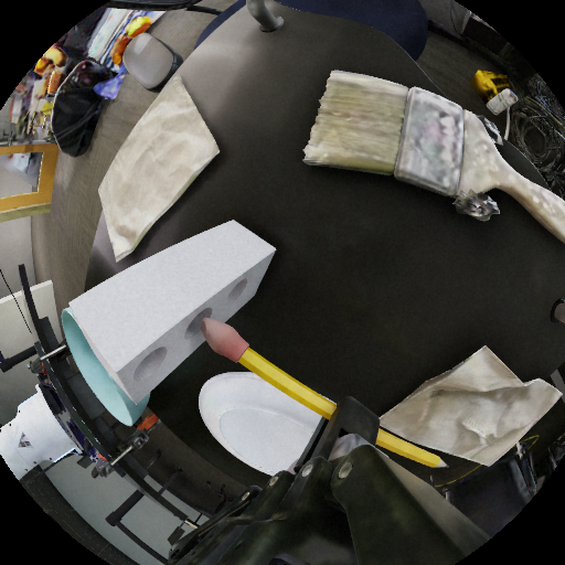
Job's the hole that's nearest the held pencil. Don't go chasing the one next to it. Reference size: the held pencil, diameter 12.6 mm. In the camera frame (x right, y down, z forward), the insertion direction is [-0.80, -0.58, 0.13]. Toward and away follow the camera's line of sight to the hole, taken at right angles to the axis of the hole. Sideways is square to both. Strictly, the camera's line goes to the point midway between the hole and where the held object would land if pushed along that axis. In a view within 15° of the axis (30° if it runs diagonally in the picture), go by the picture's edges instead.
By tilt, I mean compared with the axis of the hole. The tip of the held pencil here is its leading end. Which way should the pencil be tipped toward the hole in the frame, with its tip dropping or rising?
rising
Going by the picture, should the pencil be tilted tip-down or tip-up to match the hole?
tip-up
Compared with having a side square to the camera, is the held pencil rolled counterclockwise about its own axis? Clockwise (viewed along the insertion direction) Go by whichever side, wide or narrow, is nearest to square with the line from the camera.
No
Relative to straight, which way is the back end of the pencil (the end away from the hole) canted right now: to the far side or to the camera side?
Far side
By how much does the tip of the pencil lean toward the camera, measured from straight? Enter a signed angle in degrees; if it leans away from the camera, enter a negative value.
3°
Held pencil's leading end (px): (202, 322)
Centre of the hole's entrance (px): (198, 323)
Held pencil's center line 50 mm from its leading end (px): (300, 392)
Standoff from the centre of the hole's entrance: 1 mm
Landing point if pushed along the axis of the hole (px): (199, 320)
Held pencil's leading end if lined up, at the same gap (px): (201, 325)
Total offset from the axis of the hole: 2 mm
